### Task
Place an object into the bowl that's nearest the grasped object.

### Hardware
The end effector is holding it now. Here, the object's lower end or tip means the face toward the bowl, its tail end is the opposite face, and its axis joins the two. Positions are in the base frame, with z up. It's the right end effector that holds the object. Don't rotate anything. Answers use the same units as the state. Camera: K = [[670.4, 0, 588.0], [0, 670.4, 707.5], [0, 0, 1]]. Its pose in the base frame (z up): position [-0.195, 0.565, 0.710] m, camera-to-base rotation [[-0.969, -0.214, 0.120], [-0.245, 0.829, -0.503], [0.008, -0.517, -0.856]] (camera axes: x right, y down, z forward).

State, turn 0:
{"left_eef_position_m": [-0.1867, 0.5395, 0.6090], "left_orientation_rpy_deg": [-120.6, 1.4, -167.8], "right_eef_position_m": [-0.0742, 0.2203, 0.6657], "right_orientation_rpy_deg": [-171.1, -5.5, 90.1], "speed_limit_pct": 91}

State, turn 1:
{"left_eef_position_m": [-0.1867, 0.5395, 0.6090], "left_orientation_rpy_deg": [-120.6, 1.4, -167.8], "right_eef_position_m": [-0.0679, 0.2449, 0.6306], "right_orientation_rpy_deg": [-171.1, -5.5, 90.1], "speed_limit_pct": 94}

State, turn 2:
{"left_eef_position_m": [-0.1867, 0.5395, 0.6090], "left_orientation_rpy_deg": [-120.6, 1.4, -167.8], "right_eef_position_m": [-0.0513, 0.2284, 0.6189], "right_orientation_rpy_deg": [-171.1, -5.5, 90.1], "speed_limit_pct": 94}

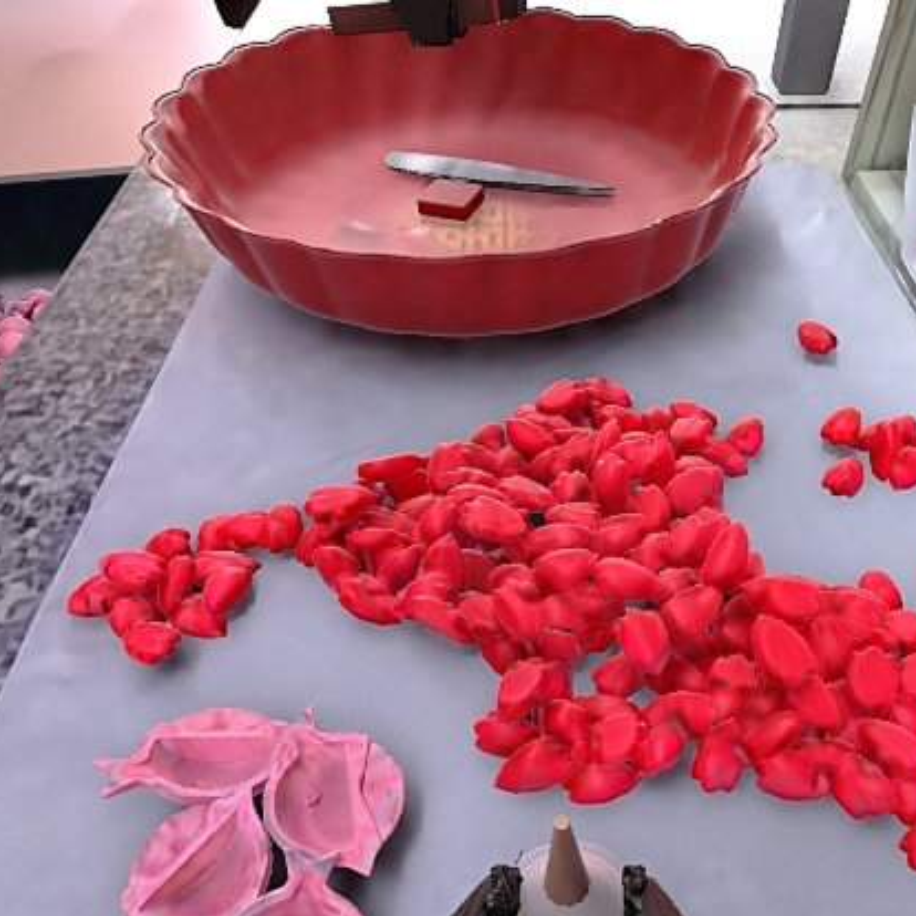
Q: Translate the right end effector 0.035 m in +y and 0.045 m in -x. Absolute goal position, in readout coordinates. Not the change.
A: [-0.0963, 0.2634, 0.6189]
